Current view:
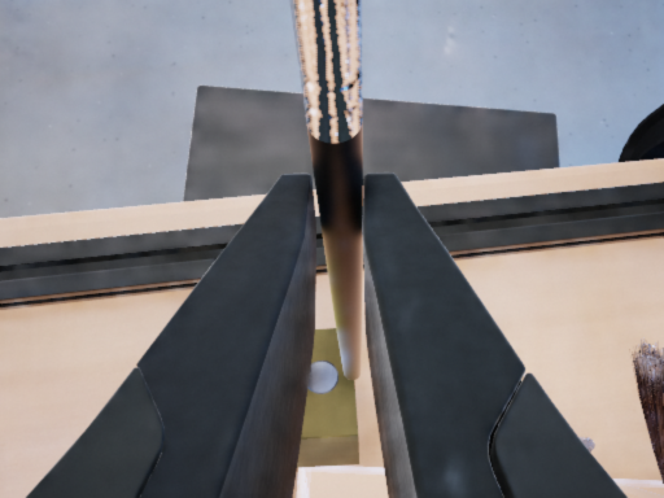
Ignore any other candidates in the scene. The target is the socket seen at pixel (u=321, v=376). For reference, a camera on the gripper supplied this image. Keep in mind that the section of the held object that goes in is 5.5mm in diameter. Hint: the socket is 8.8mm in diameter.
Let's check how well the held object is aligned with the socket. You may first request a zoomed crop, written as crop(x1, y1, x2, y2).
crop(240, 290, 410, 460)
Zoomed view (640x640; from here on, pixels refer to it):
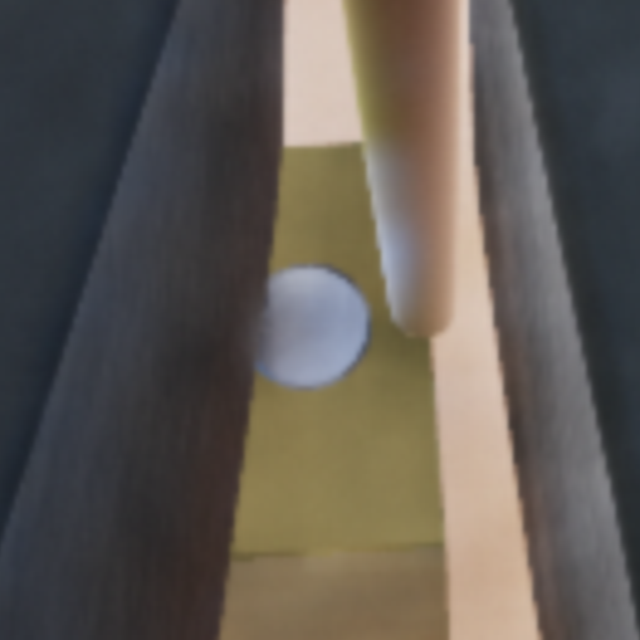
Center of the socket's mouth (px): (306, 325)
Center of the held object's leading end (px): (424, 309)
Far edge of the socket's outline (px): (300, 268)
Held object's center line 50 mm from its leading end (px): (405, 61)
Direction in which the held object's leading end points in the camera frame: [0.05, 0.46, 0.89]
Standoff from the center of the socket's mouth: 2.1 mm
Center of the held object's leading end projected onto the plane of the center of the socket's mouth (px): (424, 318)
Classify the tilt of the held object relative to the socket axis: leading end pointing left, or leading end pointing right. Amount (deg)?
Right, 1°
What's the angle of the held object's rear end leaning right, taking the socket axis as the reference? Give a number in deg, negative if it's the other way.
-1
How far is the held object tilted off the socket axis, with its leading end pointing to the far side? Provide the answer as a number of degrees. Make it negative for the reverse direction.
+4
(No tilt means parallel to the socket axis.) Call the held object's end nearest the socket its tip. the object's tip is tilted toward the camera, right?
no
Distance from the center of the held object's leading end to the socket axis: 8.7 mm
